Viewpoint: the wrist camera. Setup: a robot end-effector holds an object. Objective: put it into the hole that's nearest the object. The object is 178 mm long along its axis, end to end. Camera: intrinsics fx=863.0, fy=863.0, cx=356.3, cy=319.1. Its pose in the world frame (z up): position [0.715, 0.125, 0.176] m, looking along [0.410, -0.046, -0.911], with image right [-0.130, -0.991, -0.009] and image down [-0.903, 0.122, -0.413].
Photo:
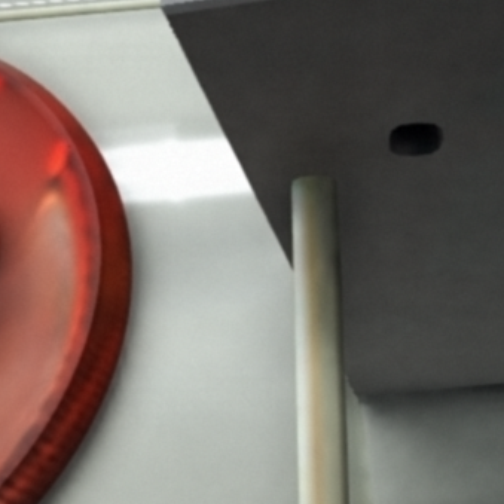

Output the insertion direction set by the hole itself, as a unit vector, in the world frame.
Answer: [1.00, -0.09, 0.00]

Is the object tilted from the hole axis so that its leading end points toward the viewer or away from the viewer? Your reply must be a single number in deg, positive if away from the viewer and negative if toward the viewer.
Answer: -4

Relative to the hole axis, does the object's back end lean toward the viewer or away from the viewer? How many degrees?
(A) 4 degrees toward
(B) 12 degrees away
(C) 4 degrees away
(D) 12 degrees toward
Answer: C

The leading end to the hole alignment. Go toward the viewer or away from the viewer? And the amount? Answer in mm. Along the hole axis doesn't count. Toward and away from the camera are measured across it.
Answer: 2.8 mm toward

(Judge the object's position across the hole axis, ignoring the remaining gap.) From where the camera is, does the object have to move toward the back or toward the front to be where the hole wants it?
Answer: front

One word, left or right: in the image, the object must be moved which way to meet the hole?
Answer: right

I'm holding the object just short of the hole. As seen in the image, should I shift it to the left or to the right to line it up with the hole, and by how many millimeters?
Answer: To the right, 9.5 mm

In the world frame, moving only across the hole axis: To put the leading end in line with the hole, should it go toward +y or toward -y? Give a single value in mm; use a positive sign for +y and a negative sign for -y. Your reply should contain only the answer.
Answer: -9.4

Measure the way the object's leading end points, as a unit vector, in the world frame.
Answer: [0.99, -0.09, 0.07]

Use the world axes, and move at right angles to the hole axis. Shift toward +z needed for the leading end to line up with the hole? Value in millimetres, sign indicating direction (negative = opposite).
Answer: 3.1

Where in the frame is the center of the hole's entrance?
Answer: [415, 140]

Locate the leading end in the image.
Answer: [315, 187]

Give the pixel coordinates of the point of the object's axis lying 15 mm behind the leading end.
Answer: [319, 338]

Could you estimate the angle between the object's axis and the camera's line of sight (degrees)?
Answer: 61

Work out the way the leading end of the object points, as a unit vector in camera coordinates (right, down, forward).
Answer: [-0.04, -0.94, 0.35]

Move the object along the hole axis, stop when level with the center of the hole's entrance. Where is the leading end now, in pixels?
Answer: [314, 163]
